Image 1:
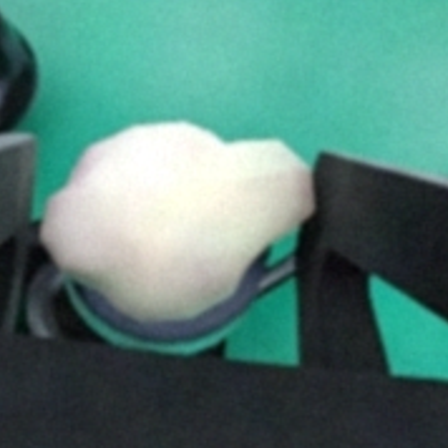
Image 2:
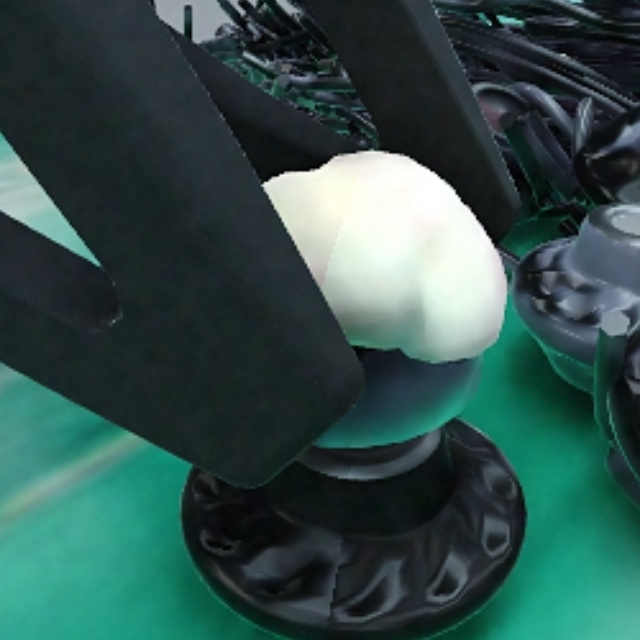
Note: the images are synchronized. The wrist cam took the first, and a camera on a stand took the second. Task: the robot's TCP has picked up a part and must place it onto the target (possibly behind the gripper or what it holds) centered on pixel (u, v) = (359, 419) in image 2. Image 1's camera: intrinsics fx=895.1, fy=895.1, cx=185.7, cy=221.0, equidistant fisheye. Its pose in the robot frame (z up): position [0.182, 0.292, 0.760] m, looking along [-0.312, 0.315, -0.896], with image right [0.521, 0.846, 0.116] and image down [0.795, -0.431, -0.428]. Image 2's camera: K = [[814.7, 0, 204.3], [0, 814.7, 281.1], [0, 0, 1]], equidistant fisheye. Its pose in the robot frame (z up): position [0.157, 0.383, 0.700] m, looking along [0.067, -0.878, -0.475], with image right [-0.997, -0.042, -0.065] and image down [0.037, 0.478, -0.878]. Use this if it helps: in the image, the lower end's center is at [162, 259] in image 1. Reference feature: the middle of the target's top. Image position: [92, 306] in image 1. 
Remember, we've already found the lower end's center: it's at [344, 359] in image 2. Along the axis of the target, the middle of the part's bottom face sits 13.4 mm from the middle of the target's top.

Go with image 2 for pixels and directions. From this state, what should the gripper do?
Move the part 2 mm right and 8 mm to the far side. Then slide it straight on.
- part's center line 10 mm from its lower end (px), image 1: [170, 226]
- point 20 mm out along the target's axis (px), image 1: [95, 247]
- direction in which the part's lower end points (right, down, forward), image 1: [-0.11, 0.41, 0.90]
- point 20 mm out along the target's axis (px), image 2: [366, 252]
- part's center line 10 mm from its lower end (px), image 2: [345, 260]
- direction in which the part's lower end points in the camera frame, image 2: [0.08, 0.88, 0.46]
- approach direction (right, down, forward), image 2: [0.06, 0.88, 0.47]
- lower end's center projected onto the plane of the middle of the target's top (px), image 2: [339, 470]
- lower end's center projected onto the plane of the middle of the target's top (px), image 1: [153, 297]
